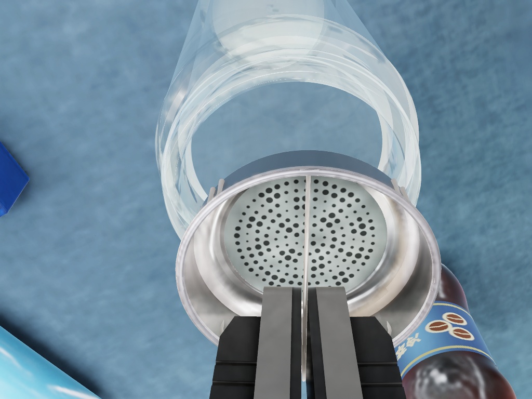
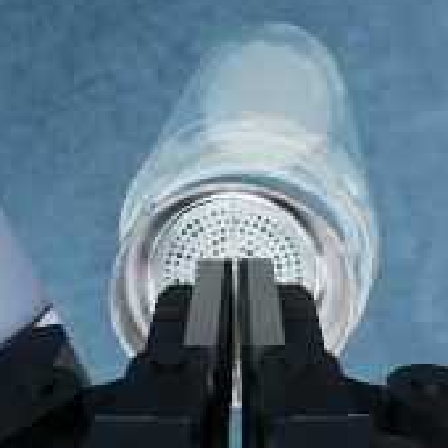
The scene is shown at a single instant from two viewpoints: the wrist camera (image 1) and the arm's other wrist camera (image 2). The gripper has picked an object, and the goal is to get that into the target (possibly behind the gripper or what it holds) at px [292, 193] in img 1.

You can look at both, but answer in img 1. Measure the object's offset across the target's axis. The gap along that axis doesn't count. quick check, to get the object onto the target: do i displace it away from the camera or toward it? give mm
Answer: toward the camera, 6.1 mm

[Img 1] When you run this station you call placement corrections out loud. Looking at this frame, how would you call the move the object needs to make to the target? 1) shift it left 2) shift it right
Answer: 1

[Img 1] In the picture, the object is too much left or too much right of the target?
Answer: Too much right

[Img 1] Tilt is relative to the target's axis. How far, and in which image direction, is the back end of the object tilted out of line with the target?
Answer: 4° to the left

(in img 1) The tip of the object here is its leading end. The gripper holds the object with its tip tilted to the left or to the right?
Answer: The tip is tilted to the right.
